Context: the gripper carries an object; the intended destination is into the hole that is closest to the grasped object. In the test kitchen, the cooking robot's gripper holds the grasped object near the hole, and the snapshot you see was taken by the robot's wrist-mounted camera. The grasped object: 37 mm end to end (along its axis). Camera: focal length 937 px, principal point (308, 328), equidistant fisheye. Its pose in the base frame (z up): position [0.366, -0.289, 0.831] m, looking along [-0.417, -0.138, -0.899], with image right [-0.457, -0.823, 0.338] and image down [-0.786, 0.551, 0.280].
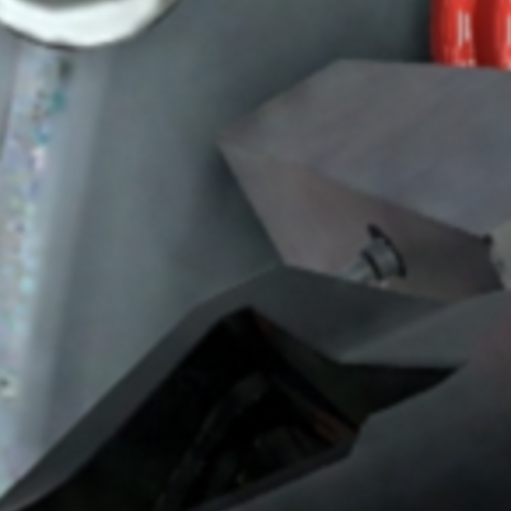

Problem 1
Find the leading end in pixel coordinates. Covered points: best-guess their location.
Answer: (391, 252)
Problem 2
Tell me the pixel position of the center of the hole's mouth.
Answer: (386, 251)
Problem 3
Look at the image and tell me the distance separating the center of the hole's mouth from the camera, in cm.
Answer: 10.8 cm
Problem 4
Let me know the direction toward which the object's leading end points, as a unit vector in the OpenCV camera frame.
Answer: [0.83, -0.54, 0.13]
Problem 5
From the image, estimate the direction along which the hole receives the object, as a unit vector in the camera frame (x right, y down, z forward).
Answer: [0.82, -0.55, 0.14]
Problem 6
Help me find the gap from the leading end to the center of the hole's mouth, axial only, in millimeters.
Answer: 1.7
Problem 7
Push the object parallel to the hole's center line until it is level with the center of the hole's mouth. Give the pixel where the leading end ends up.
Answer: (404, 244)
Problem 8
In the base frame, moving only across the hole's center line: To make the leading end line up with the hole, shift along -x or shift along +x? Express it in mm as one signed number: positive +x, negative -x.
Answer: -2.7
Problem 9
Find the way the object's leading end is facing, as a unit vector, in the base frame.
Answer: [-0.01, -1.00, 0.01]
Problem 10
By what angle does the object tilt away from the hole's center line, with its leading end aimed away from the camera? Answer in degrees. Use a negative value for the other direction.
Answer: 0
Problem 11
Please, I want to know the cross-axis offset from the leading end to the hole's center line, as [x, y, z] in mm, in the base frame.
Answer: [-2.7, 0.0, -7.4]
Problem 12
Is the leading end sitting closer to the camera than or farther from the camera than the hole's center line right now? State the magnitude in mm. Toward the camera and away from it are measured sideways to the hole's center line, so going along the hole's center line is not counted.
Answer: 7.9 mm closer
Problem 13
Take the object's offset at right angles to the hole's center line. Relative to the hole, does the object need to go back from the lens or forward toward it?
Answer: Back from the lens, 7.9 mm.
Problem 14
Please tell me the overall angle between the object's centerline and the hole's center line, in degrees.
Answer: 1
